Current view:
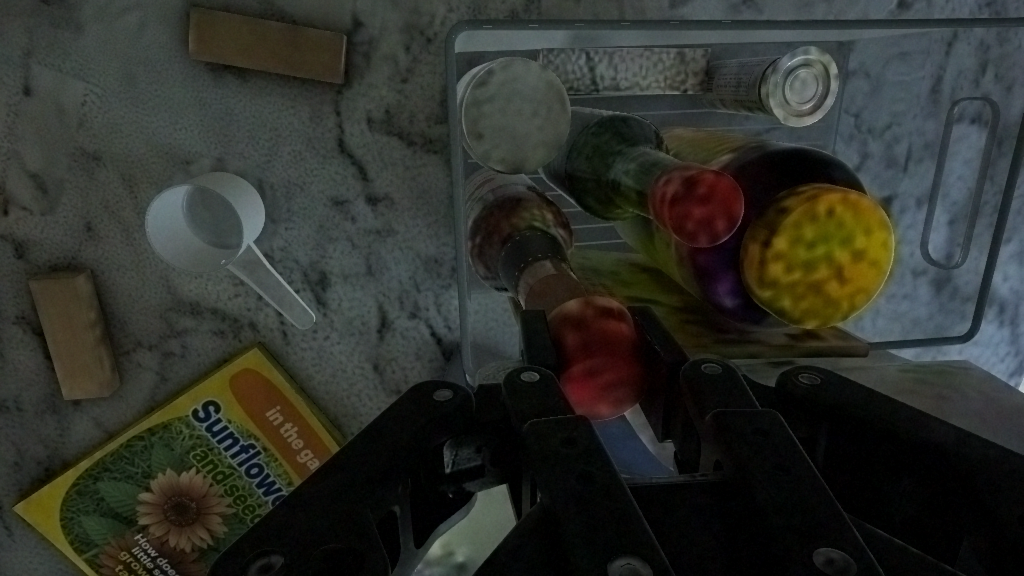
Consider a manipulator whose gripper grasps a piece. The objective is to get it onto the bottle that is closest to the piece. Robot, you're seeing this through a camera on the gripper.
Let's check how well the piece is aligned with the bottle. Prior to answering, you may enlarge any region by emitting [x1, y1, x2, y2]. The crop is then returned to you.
[470, 220, 680, 430]
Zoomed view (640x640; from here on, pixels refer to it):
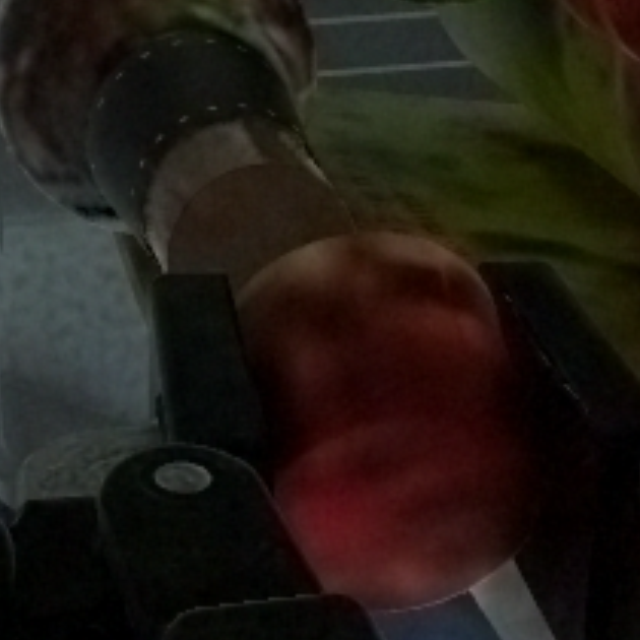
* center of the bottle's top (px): [263, 256]
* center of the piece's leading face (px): [354, 341]
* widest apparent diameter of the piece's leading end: 285 px
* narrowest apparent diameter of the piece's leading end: 206 px
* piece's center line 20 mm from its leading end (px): [395, 507]
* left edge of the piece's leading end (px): [212, 343]
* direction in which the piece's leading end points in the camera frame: [-0.07, -0.62, 0.78]
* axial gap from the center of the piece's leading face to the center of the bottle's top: 34 mm
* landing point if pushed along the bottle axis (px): [274, 218]
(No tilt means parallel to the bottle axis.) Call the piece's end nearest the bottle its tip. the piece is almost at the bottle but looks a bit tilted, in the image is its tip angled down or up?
its tip is angled up.
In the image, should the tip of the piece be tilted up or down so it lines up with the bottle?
down
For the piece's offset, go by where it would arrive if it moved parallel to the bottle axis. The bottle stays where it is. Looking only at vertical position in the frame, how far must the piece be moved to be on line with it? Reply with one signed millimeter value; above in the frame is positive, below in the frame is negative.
-4 mm
